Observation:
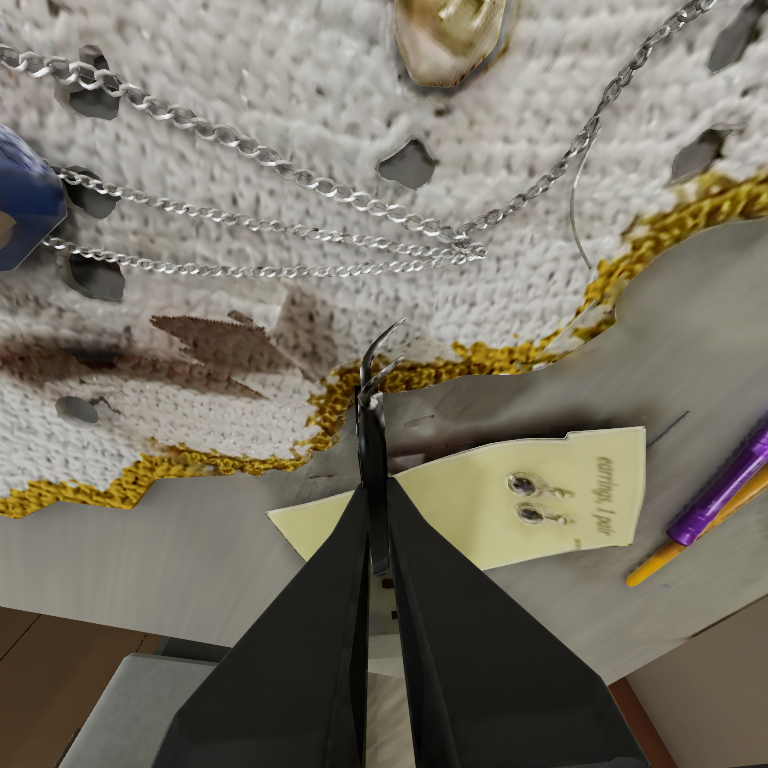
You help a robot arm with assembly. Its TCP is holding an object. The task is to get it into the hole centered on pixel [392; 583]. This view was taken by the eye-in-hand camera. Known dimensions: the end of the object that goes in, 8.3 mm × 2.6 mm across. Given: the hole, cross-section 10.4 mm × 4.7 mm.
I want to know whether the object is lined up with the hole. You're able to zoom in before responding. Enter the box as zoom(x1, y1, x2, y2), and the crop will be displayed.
zoom(320, 510, 420, 610)
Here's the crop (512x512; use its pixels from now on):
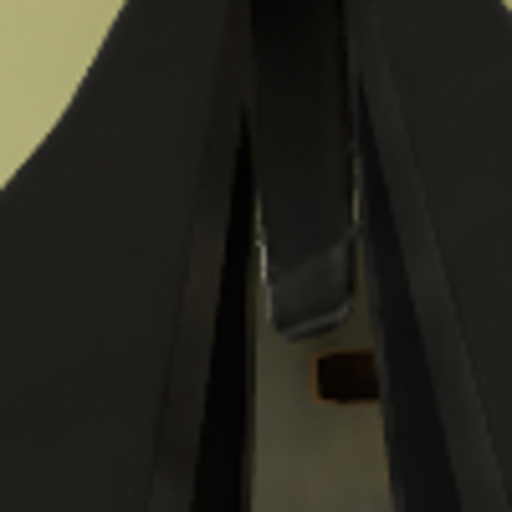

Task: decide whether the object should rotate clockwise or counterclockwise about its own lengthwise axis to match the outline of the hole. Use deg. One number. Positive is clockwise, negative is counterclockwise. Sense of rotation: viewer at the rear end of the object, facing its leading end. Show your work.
Across its leading end, its midline runs from (278, 336) to (347, 315)
Matched to the hole, that would run from (277, 329) to (349, 322)
So it's rolled about 10° counterclockwise
=> 10

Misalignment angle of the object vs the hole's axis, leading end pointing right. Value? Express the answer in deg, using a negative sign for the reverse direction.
3

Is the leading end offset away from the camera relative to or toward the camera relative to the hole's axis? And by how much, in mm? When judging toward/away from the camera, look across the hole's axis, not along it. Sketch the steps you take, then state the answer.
Leading end at (313, 325), hole at (370, 375)
Gap along the axis ≈ 10.5 mm
Pushed straight in, it lands at (308, 391)
Its miss has a component of 23.3 px toward the camera
Scale that way ≈ 10.87 px/mm
Offset = 23.3 / 10.87 = 2.1 mm
=> Toward, 2.1 mm

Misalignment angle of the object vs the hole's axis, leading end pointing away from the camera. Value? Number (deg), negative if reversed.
7

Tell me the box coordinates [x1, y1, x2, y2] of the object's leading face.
[277, 307, 348, 344]

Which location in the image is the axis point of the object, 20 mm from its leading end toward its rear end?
(306, 216)

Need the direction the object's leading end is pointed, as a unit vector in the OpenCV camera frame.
[0.02, 0.83, 0.55]

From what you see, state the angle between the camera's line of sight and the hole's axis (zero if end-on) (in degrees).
29°

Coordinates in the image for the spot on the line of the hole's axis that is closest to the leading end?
(376, 310)

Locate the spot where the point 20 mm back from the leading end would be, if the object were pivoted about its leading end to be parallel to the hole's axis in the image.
(322, 188)
